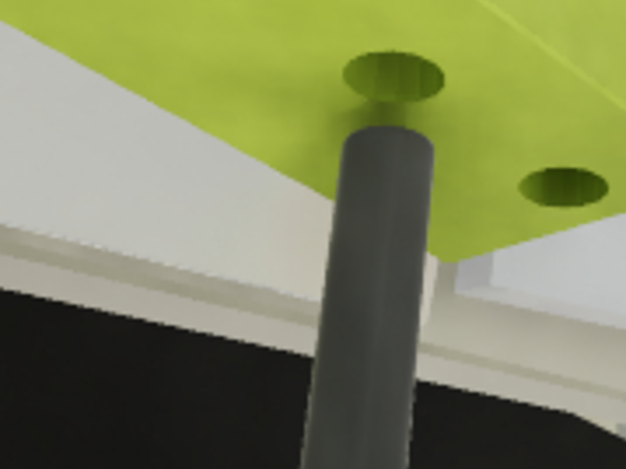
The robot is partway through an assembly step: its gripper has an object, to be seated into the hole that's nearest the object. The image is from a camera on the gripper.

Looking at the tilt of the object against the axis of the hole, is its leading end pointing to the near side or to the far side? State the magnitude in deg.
2° to the near side
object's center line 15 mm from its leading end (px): [373, 290]
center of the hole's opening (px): [394, 77]
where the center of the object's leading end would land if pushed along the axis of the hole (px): [392, 116]
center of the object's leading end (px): [389, 142]
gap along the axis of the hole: 3 mm
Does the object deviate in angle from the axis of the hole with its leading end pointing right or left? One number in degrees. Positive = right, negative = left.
0
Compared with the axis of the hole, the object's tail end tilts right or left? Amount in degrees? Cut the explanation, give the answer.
0°
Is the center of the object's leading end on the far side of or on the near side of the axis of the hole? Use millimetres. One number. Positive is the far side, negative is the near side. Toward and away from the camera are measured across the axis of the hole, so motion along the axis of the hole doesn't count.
8
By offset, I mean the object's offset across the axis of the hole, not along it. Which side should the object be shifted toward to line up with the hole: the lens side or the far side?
the lens side
